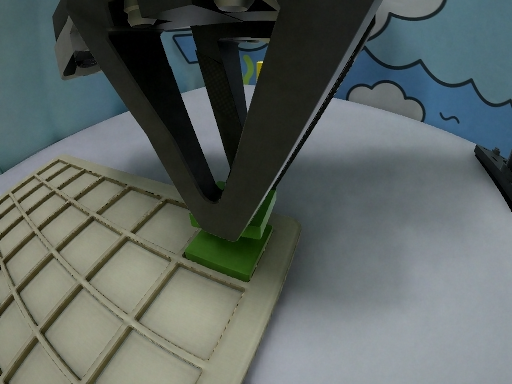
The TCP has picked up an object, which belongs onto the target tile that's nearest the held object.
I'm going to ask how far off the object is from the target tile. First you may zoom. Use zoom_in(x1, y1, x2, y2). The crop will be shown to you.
zoom_in(130, 170, 300, 340)
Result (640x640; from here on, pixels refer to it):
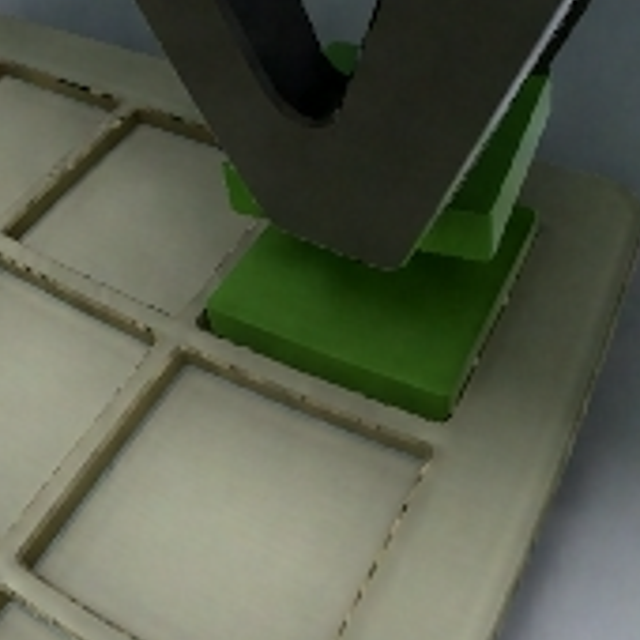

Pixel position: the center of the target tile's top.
[378, 257]

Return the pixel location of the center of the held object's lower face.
[400, 158]

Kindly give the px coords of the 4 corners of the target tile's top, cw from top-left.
[327, 149], [541, 209], [448, 398], [200, 304]

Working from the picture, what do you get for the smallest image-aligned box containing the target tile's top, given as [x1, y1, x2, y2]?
[200, 149, 541, 398]

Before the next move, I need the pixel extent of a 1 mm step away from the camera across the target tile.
7.4

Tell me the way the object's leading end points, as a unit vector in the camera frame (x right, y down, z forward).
[0.02, 0.86, 0.50]

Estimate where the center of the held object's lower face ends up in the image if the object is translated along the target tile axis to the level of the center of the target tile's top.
[403, 207]

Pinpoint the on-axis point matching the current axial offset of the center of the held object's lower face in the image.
[374, 207]

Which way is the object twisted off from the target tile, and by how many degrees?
Counterclockwise, 5.3°

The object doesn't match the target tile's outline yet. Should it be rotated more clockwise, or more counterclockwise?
It should be rotated more clockwise.

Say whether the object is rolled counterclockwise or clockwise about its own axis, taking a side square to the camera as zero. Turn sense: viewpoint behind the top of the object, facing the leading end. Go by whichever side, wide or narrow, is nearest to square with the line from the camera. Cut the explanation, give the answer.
clockwise

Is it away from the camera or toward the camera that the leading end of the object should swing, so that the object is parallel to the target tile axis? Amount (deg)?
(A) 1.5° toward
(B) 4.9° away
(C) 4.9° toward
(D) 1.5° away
B

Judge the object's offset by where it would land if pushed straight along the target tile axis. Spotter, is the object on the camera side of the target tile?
No

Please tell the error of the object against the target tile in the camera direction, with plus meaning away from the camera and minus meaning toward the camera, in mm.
+6.8 mm
